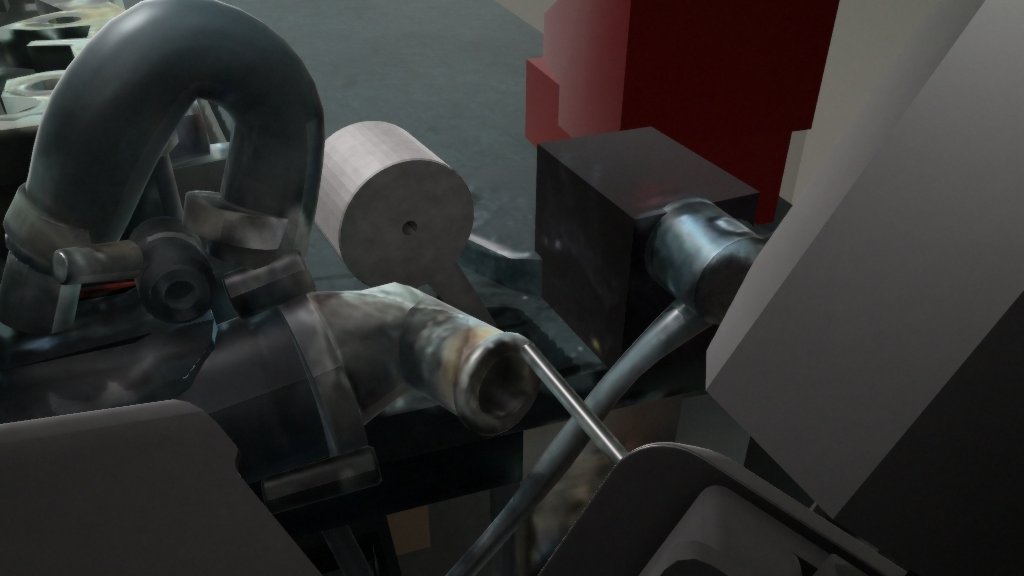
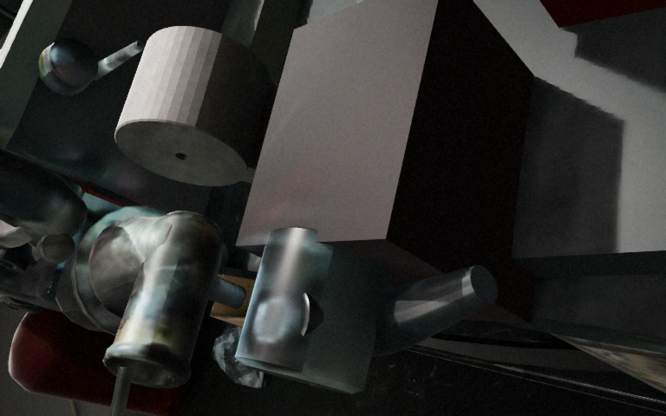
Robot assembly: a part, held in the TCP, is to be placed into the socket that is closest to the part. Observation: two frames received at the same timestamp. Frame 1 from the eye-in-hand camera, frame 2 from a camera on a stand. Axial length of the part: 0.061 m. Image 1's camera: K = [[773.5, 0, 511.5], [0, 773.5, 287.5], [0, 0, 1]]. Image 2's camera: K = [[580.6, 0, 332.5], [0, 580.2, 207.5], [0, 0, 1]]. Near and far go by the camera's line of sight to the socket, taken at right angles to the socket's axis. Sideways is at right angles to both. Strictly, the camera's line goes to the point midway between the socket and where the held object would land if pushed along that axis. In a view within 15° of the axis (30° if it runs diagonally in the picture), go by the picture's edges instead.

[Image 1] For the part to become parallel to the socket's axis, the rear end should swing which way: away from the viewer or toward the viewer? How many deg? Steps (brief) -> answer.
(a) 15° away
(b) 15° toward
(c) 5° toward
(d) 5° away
If it were straight, the part would be seen about 47° from end-on
It's seen about 52° from end-on
Its rear end leans 52 - 47 = 5° away from the viewer, so its leading end points toward the viewer
Final answer: c
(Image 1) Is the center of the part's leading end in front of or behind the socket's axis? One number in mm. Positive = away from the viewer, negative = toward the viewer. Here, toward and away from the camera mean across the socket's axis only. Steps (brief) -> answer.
Image 1: leading end at [526, 348], socket at [409, 228]
Image 2: leading end at [126, 367], socket at [182, 156]
Let g be the gap along the axis, d the offset away from image 1's camera, and s the offset to the right in image 1
s ≈ 0.1 mm
In image 1 it looks 41.8 mm out along the axis: 0.56 g + 0.83 d = 41.8
In image 2 it looks 65.2 mm out along the axis: 0.91 g - 0.05 d - 0.41 s = 65.2
Solving: g = 71.8 mm, d = 1.9 mm
Final answer: 1.9
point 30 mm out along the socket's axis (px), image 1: [450, 270]
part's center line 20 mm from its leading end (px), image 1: [570, 399]
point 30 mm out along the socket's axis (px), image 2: [158, 236]
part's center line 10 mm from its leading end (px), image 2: [119, 402]
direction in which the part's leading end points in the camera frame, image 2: [0.08, -0.94, 0.33]
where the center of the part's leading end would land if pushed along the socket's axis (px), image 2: [187, 158]
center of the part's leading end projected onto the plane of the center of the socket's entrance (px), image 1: [413, 231]
